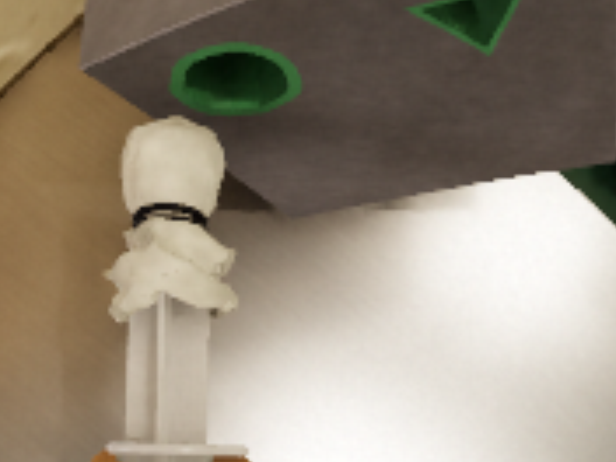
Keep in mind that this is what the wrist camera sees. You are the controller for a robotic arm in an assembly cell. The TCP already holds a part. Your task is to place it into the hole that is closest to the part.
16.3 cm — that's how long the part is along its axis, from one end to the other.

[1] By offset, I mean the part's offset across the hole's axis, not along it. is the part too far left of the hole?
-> yes
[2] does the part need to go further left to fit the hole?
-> no
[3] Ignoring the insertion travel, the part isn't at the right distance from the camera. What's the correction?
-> Bring it closer to the camera.
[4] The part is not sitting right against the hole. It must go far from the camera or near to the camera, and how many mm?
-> Near to the camera, by 4.2 mm.
